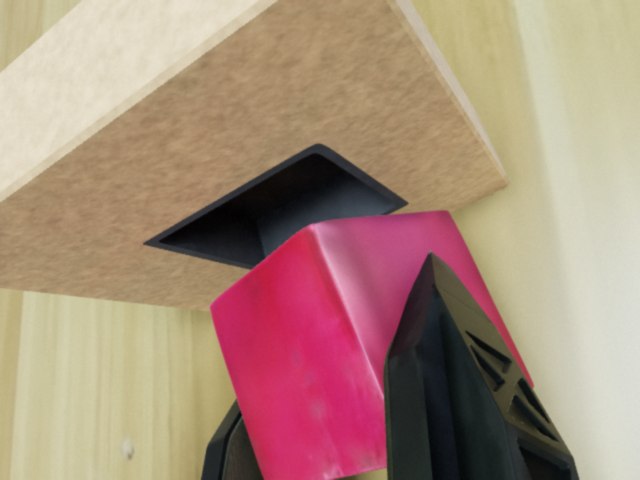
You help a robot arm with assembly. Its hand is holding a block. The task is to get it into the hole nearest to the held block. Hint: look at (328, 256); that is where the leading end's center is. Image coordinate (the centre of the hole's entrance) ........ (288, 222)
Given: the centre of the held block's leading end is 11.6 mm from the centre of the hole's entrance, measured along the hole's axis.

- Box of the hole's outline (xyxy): [156, 149, 398, 269]
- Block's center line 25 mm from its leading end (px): (373, 369)
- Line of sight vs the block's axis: 76°
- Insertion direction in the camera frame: [-0.28, -0.89, 0.36]
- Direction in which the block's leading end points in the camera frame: [-0.36, -0.89, 0.27]
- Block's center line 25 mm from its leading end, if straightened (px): (364, 371)
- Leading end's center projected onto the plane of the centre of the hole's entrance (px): (313, 208)
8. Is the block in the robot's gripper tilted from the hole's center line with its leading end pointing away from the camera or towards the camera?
Towards
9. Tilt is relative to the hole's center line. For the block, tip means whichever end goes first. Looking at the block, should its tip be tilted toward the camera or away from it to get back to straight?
away
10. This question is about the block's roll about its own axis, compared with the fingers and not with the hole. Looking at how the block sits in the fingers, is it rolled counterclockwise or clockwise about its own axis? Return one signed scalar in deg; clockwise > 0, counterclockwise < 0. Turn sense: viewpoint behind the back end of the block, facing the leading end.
-7
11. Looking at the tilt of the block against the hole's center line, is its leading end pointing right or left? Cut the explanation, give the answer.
Left
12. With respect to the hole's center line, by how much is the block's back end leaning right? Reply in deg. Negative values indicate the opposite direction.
4
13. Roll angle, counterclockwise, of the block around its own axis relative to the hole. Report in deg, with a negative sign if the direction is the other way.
22
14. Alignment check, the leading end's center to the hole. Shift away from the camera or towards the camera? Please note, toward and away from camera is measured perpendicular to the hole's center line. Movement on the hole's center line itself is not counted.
Away
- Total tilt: 7°
